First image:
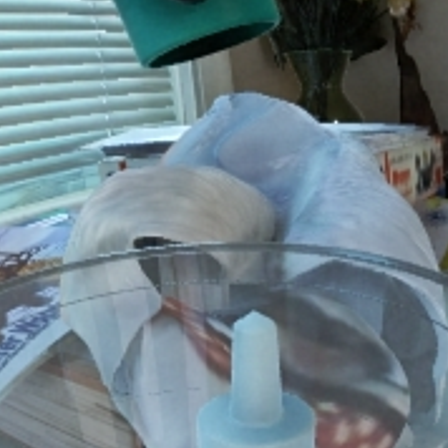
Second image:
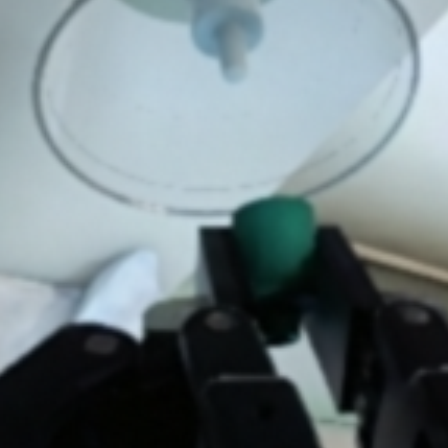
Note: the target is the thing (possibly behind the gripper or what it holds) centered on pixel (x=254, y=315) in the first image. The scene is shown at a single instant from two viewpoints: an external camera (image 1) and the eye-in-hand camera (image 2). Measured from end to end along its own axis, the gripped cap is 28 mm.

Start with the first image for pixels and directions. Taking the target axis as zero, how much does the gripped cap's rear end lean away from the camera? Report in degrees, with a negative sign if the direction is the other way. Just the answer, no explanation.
5
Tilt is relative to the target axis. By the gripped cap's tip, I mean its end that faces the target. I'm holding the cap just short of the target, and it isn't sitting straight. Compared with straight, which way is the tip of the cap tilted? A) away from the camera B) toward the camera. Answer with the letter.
B
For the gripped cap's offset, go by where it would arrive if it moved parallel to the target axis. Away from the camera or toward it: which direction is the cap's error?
Toward the camera.
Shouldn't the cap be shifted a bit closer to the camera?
No
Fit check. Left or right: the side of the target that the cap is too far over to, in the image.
Left
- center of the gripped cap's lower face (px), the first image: (212, 47)
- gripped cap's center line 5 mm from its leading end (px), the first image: (197, 10)
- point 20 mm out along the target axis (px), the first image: (246, 169)
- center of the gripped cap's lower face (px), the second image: (271, 211)
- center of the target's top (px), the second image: (236, 79)
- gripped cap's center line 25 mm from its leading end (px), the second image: (275, 329)
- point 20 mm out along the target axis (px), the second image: (247, 144)
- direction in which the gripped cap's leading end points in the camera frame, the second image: [0.05, -0.92, 0.39]
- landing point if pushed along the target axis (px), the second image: (249, 86)
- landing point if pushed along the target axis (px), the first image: (235, 323)
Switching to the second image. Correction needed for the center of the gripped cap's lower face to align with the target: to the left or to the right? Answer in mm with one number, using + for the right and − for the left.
-3
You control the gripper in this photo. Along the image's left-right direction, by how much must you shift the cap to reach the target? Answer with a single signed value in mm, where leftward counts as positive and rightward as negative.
+3 mm
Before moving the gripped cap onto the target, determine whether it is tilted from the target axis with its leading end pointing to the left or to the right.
right
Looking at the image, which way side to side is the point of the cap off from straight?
Right
